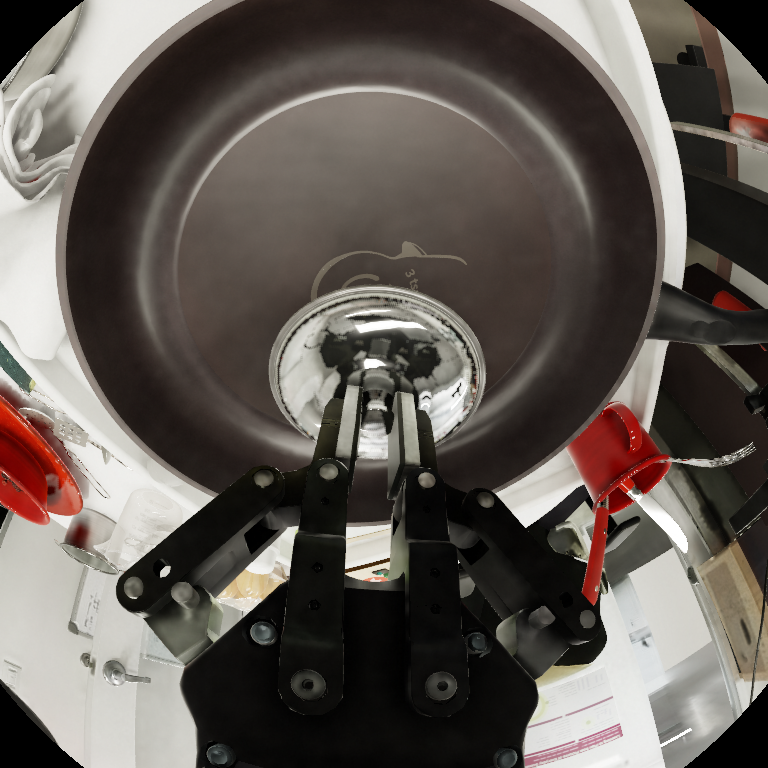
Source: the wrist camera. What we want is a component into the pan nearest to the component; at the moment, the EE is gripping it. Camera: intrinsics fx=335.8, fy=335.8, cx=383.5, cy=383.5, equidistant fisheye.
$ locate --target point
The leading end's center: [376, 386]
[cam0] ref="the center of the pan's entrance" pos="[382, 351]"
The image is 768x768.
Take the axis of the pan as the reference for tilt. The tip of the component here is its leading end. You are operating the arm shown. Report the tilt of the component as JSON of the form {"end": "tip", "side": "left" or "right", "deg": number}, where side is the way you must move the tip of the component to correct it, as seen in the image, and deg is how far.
{"end": "tip", "side": "left", "deg": 7.2}

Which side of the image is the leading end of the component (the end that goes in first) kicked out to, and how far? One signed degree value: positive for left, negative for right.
-7.2°

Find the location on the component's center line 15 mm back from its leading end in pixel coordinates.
[375, 410]

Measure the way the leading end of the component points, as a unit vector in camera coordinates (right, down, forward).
[0.02, -0.62, 0.78]

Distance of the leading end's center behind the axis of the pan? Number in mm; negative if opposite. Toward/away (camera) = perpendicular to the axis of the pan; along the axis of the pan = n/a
13

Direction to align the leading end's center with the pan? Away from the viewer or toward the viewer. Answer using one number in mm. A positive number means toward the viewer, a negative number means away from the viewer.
13

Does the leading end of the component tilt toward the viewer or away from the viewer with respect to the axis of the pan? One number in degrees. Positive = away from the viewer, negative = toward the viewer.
2.1

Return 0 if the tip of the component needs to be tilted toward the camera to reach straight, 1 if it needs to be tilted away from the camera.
0

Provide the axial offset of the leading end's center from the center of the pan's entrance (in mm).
7

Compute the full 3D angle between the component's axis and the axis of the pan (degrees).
7.5
